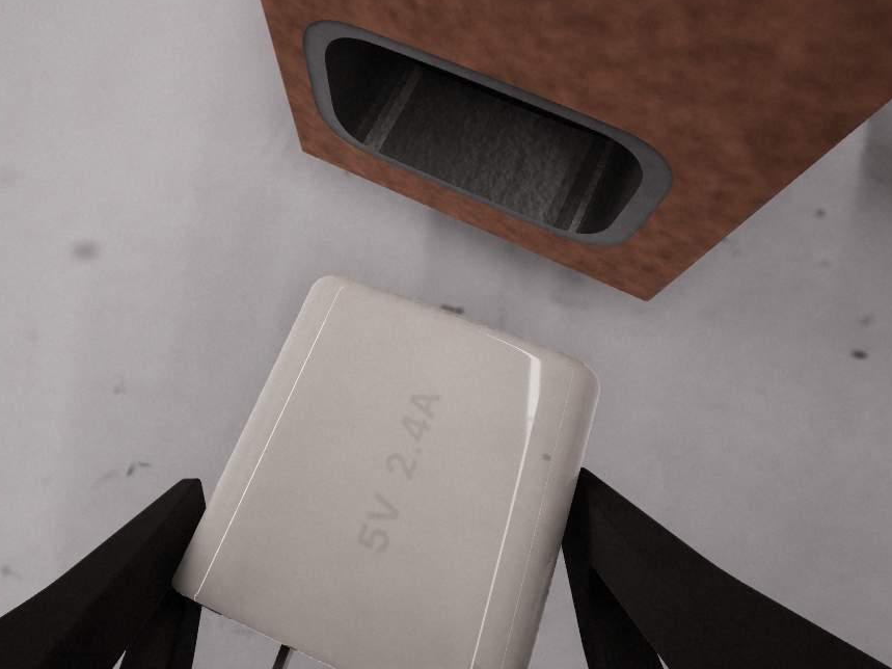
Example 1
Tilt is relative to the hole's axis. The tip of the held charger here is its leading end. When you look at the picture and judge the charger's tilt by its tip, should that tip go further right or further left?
The tip should go further right.

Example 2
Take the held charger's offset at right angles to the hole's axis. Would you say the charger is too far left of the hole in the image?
No

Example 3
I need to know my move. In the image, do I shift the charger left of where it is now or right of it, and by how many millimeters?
Left of it, 11.5 mm

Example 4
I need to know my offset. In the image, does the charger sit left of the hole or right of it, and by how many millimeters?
Right of it, 11.5 mm

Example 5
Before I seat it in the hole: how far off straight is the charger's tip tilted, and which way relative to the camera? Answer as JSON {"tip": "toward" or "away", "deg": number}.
{"tip": "away", "deg": 6}

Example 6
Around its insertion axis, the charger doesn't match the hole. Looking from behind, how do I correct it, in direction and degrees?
Clockwise by 2°

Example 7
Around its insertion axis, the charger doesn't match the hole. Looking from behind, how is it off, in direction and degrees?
Counter-clockwise by 2°

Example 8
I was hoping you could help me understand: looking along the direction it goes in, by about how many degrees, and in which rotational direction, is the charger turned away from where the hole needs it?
2° counterclockwise

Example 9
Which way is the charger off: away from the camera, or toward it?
away
